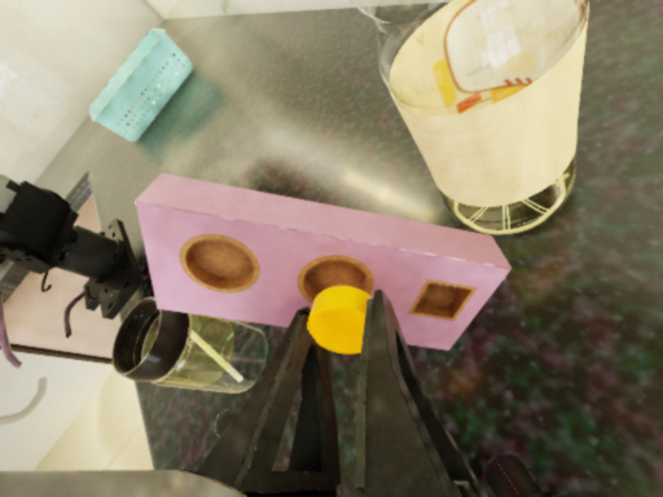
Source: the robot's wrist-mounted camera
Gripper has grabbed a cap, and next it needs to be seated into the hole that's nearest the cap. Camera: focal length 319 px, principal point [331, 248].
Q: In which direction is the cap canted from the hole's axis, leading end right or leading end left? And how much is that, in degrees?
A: 8 degrees right
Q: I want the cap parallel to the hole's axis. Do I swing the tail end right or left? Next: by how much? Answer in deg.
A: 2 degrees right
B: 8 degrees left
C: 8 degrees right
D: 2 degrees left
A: C
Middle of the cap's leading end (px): [346, 308]
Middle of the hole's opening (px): [335, 284]
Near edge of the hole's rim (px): [334, 259]
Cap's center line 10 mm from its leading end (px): [343, 326]
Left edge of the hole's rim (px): [303, 284]
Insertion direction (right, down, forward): [0.02, -0.63, 0.78]
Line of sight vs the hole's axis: 45 degrees
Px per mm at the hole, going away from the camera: 1.5
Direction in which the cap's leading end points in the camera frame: [0.16, -0.59, 0.79]
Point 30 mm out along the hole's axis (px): [334, 337]
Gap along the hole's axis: 16.6 mm
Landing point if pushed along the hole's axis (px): [345, 281]
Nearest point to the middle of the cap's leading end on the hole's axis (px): [334, 311]
